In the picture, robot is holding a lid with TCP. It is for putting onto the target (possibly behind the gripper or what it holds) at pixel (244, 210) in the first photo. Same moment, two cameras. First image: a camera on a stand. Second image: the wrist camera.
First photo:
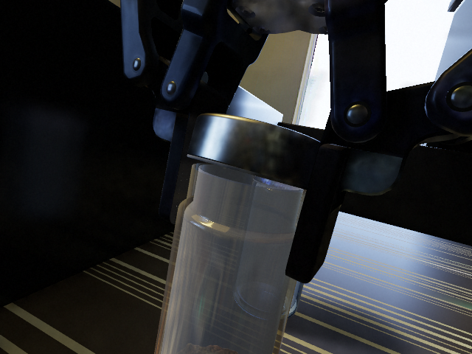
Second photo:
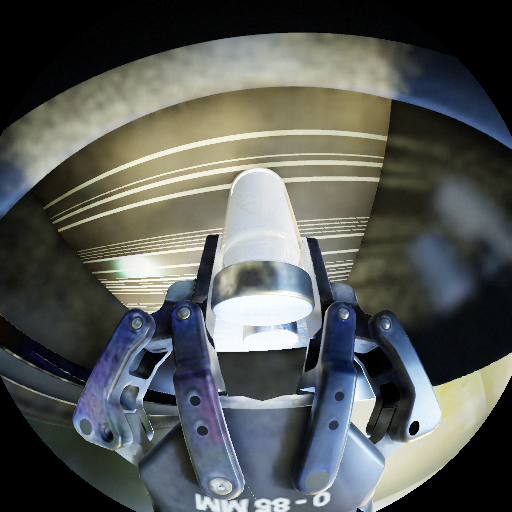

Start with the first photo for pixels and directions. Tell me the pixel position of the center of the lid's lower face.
[252, 175]

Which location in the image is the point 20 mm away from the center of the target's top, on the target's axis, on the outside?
[256, 151]

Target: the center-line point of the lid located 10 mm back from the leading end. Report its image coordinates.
[260, 145]

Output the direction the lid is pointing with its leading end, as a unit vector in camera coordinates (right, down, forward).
[-0.27, 0.96, 0.02]

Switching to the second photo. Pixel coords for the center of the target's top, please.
[262, 264]

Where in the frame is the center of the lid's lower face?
[262, 285]

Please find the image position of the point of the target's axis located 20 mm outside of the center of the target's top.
[264, 300]

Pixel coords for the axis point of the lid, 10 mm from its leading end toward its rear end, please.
[262, 306]

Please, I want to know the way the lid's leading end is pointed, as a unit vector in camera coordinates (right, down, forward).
[-0.01, -0.83, 0.56]

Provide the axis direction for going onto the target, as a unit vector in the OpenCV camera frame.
[-0.02, -0.73, 0.68]

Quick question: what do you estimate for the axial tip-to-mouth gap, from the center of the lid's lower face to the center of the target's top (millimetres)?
12.2 mm

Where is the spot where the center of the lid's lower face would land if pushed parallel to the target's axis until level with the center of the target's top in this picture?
[261, 265]

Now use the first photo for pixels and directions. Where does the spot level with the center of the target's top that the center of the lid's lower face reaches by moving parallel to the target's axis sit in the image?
[245, 210]

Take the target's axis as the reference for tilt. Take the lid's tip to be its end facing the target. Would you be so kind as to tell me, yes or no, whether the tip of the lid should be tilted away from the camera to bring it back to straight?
Yes

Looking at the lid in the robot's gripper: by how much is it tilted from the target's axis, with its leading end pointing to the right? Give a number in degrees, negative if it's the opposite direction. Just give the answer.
-4

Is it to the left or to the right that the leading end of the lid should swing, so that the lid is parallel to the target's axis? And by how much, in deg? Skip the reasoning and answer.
right, 4 deg

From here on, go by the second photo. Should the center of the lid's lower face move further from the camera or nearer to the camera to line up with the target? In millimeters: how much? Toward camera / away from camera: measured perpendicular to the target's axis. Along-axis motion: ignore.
0.0 mm
